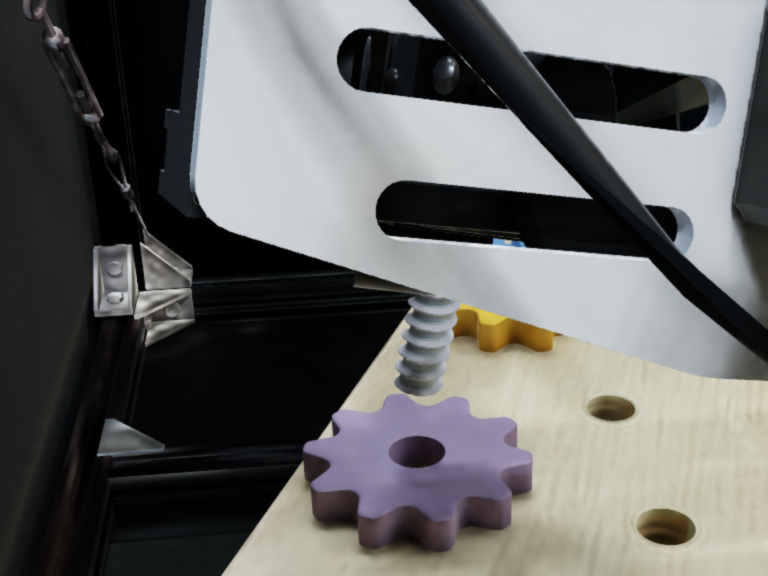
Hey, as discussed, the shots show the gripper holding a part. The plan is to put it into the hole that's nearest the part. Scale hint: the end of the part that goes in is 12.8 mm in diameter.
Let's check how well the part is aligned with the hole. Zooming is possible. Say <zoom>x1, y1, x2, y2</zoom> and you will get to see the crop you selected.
<zoom>320, 260, 590, 530</zoom>
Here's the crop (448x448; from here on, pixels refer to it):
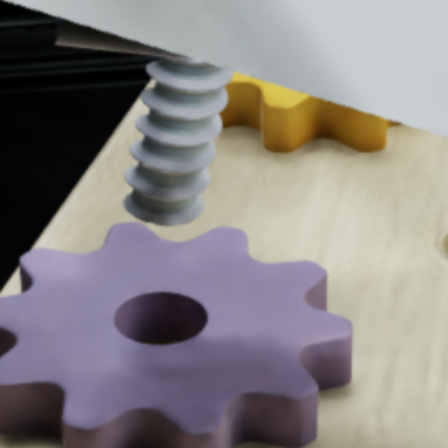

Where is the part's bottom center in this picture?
(161, 210)

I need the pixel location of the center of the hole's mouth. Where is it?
(160, 317)

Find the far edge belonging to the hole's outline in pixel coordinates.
(160, 291)

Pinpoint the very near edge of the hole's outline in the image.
(161, 344)

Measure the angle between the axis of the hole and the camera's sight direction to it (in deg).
56 degrees

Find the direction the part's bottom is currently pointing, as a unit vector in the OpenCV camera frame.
[-0.17, 0.90, 0.40]

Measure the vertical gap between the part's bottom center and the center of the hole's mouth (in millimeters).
20 mm

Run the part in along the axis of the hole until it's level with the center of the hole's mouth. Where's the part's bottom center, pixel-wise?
(164, 333)

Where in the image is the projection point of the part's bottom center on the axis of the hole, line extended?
(157, 195)

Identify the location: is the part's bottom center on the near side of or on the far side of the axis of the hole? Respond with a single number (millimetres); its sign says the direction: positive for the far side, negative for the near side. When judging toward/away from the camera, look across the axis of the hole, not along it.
-4

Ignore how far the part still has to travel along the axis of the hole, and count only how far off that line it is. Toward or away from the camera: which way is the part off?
Toward the camera

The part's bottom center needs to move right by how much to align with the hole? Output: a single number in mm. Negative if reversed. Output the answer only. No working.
-1

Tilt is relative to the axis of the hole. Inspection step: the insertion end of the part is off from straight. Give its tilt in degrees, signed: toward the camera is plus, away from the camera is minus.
2°

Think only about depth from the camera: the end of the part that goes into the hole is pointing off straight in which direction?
Toward the camera

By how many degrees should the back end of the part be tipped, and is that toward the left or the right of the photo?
12°, toward the left.
